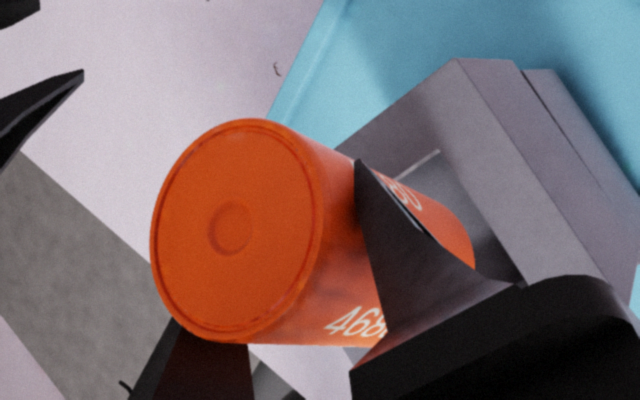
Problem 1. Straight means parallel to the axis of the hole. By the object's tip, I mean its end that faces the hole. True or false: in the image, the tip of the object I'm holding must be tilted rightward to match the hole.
False
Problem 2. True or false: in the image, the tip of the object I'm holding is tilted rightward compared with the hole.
True
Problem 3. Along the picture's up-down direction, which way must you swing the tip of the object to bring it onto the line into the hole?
Upward
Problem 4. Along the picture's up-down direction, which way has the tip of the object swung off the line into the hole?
Downward
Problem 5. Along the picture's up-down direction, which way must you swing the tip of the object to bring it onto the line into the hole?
Upward
